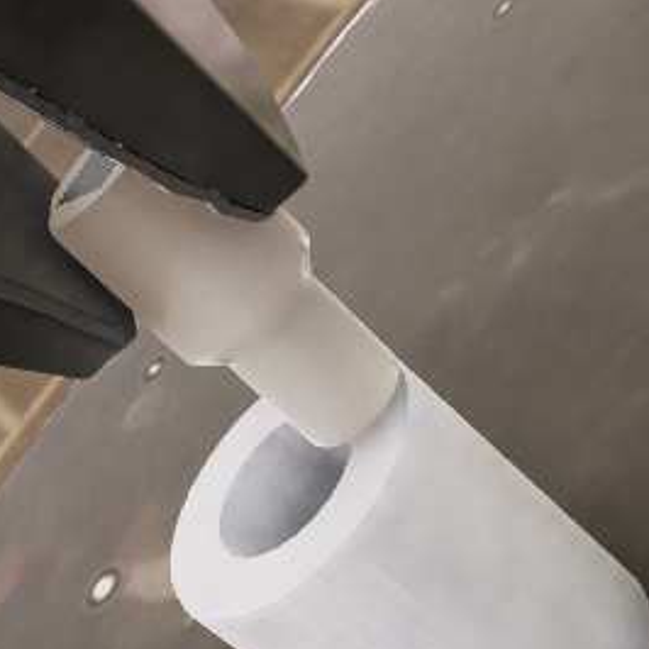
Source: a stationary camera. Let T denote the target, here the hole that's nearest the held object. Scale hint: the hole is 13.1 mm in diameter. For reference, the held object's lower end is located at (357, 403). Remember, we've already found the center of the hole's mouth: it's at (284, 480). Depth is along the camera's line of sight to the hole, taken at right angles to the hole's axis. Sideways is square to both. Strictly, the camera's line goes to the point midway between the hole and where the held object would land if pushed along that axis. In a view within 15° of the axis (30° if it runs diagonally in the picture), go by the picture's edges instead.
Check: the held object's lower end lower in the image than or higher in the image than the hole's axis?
Higher

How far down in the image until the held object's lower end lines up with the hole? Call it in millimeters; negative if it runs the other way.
8

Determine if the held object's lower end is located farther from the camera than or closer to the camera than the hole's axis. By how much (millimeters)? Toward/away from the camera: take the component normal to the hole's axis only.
Closer, 2 mm

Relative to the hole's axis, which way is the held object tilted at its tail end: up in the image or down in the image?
Up

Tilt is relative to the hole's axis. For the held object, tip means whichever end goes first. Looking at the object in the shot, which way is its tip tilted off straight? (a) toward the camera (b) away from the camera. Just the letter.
a

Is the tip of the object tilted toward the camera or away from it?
toward

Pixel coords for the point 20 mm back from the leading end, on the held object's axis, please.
(156, 212)

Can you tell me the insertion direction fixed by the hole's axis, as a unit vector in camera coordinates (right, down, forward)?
[0.68, 0.48, 0.55]

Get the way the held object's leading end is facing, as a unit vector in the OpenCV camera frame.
[0.69, 0.55, 0.47]

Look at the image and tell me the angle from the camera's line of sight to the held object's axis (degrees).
66°

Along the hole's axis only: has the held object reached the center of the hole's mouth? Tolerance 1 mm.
Yes

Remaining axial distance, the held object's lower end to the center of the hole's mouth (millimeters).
0 mm

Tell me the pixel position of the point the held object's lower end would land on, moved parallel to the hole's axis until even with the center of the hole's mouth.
(361, 407)

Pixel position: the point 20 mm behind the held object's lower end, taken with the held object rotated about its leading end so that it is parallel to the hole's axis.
(158, 227)
